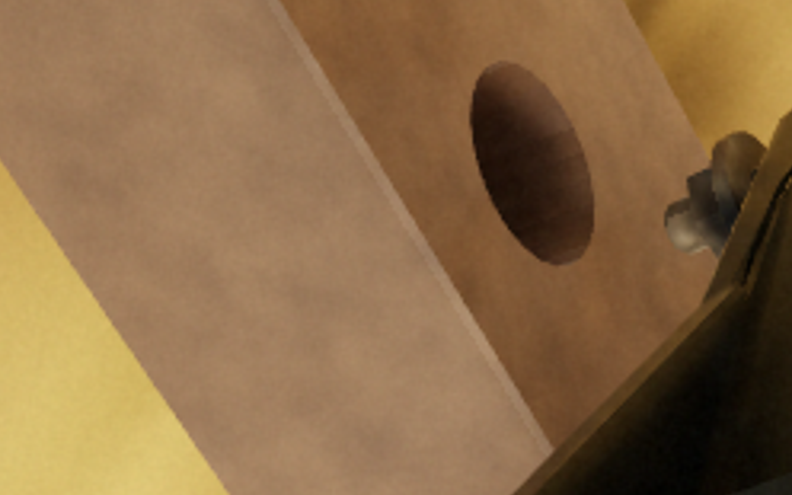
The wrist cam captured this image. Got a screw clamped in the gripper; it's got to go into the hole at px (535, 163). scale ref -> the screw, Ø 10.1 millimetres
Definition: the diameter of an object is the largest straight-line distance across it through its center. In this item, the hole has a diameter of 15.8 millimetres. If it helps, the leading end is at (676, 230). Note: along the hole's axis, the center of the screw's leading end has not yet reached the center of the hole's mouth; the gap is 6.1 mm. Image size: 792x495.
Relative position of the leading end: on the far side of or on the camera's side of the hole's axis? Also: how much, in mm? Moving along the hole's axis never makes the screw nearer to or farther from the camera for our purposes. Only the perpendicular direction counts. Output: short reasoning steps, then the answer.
Leading end at (676, 230), hole at (535, 163)
Gap along the axis ≈ 6.1 mm
Pushed straight in, it lands at (608, 254)
Its miss has a component of 38.0 px away from the camera
Scale that way ≈ 6.32 px/mm
Offset = 38.0 / 6.32 = 6.0 mm
So: 6.0 mm to the far side

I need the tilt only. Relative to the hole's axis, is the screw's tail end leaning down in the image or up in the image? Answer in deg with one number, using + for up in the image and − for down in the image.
3

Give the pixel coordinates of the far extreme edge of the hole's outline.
(582, 148)

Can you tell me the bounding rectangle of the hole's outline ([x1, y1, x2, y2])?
[470, 61, 594, 266]

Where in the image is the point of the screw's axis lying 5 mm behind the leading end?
(732, 207)

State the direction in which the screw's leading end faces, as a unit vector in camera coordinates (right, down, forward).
[-0.86, 0.36, 0.36]
